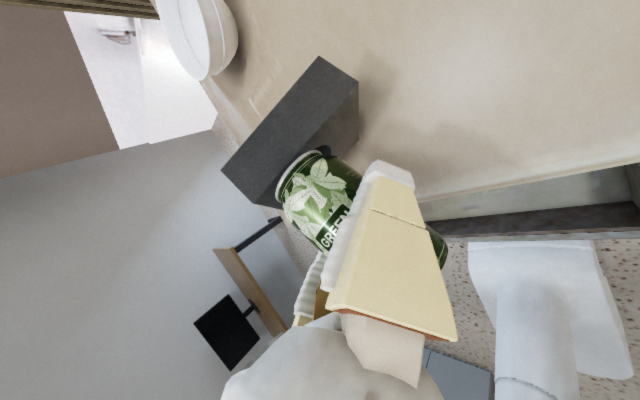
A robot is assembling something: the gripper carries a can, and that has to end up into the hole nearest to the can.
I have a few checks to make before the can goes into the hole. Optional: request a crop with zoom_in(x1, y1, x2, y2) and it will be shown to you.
zoom_in(190, 70, 370, 250)
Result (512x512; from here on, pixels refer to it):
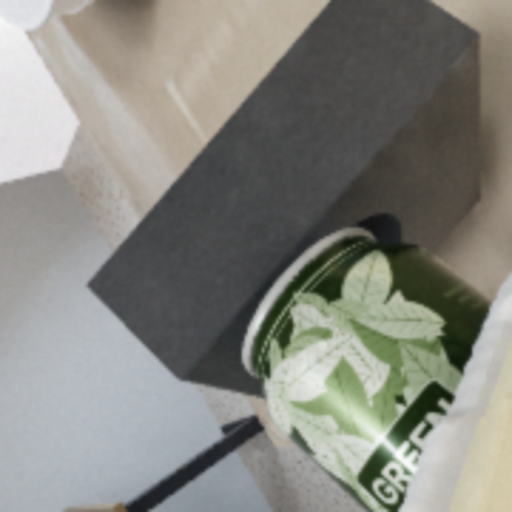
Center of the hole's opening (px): (335, 297)
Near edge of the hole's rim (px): (305, 267)
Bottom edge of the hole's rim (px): (272, 370)
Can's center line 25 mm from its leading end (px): (372, 356)
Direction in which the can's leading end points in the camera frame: [-0.74, -0.64, 0.23]
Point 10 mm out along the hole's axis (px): (356, 314)
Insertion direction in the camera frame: [-0.72, -0.65, 0.24]
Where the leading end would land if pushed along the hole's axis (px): (294, 288)
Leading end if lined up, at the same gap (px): (350, 309)
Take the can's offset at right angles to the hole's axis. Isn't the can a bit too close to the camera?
Yes
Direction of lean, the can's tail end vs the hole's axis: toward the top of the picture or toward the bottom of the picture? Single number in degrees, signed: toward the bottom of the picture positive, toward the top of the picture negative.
-1
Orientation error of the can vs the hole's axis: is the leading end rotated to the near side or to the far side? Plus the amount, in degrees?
0°
